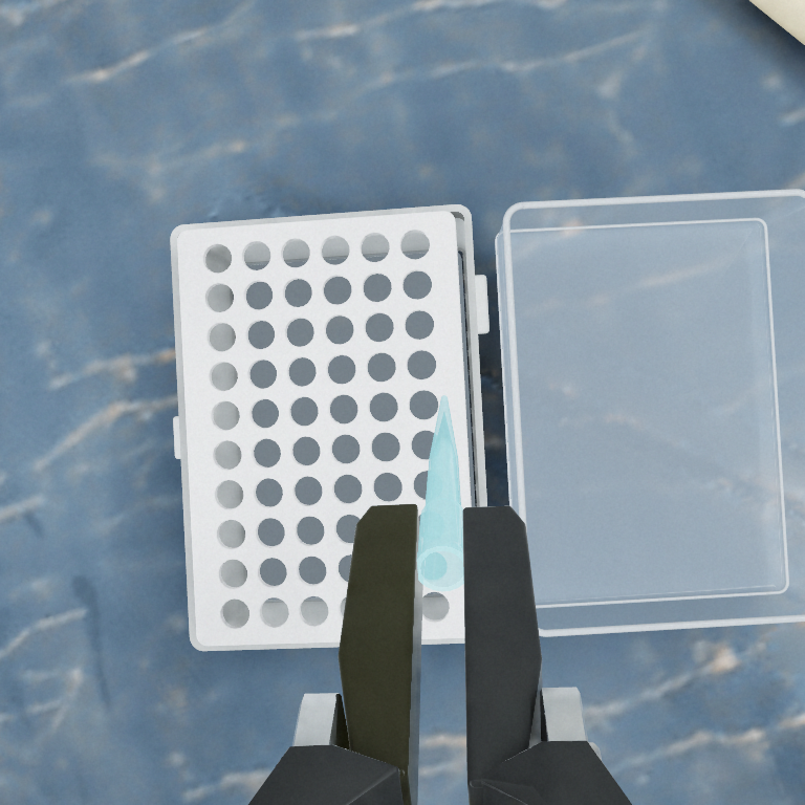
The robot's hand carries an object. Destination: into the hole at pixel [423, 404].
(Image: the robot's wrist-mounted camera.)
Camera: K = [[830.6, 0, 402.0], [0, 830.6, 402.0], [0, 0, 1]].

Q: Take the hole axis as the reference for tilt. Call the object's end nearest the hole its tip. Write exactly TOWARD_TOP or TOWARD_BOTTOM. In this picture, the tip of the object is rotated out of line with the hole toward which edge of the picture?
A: TOWARD_TOP
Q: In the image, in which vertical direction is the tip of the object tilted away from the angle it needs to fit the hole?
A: Up
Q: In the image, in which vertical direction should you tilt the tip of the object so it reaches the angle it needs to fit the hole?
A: Down
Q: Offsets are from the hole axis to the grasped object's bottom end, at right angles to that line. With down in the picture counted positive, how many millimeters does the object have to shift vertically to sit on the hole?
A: 2 mm
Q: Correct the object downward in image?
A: Yes
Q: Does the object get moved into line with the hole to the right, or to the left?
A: left
